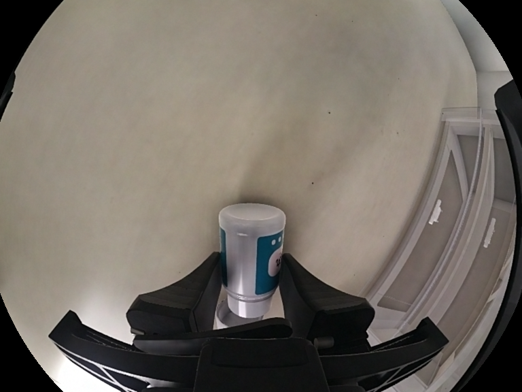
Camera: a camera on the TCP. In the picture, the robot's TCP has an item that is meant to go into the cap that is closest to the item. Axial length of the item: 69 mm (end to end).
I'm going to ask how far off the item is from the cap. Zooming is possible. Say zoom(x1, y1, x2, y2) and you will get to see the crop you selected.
zoom(130, 170, 340, 380)
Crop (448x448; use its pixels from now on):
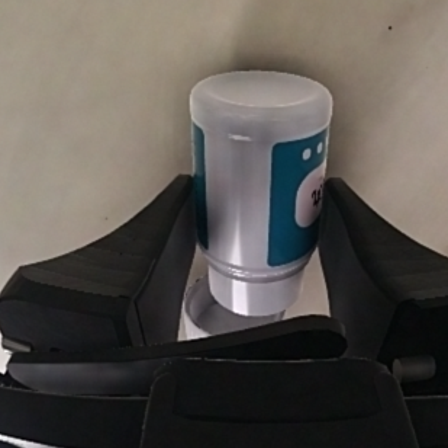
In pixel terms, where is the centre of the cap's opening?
(234, 301)
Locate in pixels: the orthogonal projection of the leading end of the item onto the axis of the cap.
(234, 282)
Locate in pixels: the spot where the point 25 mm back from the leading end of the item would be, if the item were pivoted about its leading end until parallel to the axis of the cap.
(258, 223)
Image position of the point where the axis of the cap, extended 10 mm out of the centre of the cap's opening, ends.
(234, 281)
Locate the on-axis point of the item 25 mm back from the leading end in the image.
(257, 224)
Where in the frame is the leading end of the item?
(256, 282)
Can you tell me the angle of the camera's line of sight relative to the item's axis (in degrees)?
46°
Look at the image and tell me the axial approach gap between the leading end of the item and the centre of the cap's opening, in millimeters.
10 mm
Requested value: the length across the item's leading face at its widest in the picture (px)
93 px
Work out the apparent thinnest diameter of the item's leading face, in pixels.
62 px
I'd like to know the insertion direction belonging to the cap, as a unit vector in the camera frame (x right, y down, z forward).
[-0.05, 0.98, 0.21]
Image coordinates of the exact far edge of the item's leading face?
(255, 253)
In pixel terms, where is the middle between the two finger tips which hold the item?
(257, 201)
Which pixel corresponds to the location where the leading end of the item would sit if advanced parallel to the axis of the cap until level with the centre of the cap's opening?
(255, 302)
